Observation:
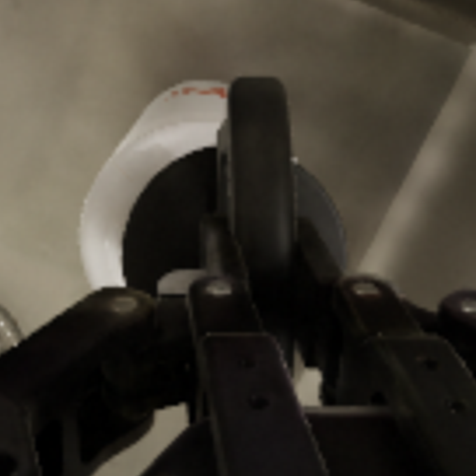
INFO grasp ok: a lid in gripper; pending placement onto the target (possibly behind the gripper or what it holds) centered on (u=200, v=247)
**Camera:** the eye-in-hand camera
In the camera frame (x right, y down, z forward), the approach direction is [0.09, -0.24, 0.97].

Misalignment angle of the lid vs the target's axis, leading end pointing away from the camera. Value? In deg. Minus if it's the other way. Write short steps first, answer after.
Leading end at (225, 252)
50 mm back along its center line: (252, 260)
If it were straight, that would be at (230, 316)
The difference has a component of 52.3 px toward the camera
At about 3.66 px/mm, that's 52.3 / 3.66 = 14.3 mm
Its tail end leans asin(14.3 / 50) = 17° that way, so its leading end points away from the camera
So: 17
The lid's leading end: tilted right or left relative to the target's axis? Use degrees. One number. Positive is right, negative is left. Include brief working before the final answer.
Leading end at (225, 252)
50 mm back along its center line: (252, 260)
If it were straight, that would be at (230, 316)
The difference has a component of 23.5 px right
At about 3.95 px/mm, that's 23.5 / 3.95 = 5.9 mm
Its tail end leans asin(5.9 / 50) = 7° that way, so its leading end points left
So: -7
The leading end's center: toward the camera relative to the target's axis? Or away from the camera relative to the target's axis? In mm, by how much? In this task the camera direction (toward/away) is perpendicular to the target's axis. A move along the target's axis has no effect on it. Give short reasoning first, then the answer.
Leading end at (225, 252), target at (200, 247)
Gap along the axis ≈ 20.0 mm
Pushed straight on, it lands at (223, 234)
Its miss has a component of 12.7 px toward the camera
Scale that way ≈ 2.64 px/mm
Offset = 12.7 / 2.64 = 4.8 mm
So: toward, 4.8 mm
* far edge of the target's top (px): (204, 355)
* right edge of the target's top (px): (321, 244)
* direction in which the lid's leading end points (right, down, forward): [-0.02, 0.05, 1.00]
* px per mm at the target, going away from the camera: 2.6
